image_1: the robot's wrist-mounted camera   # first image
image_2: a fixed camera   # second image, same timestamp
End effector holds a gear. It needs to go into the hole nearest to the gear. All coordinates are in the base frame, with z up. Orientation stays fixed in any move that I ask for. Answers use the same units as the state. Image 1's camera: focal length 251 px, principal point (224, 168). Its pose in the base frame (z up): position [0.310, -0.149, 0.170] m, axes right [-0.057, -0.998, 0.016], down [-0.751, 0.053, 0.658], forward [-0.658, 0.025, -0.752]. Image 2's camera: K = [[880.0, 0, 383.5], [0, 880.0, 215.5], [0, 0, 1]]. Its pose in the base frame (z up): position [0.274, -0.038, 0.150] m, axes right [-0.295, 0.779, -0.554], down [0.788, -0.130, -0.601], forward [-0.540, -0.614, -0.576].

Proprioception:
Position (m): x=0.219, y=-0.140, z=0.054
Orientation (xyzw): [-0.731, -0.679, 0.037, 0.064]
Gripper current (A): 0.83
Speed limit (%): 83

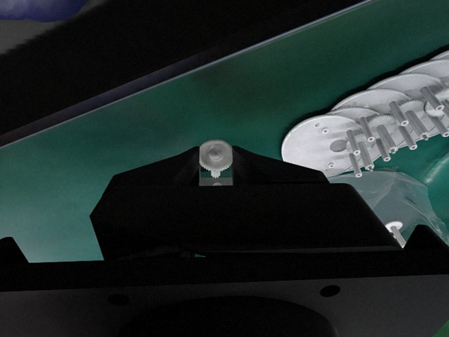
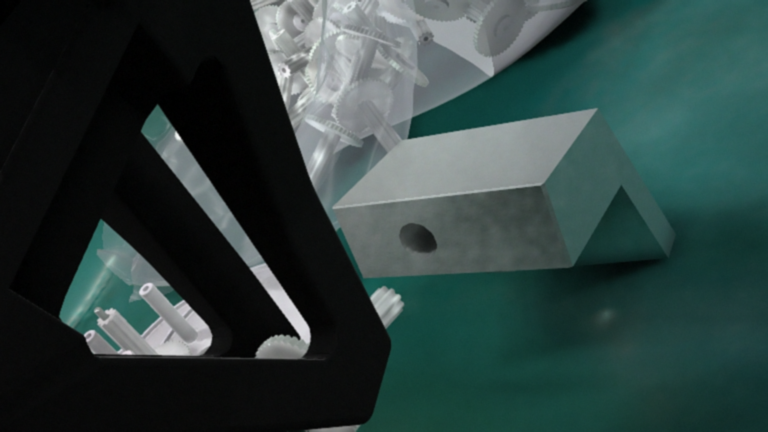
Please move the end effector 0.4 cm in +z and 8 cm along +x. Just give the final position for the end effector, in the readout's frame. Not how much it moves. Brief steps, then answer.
Now at x=0.219, y=-0.140, z=0.054
Move by x=0.080, y=0.000, z=0.004
x: 0.219 + 0.080 = 0.299
y: -0.140 + 0.000 = -0.140
z: 0.054 + 0.004 = 0.058
Answer: x=0.299, y=-0.140, z=0.058
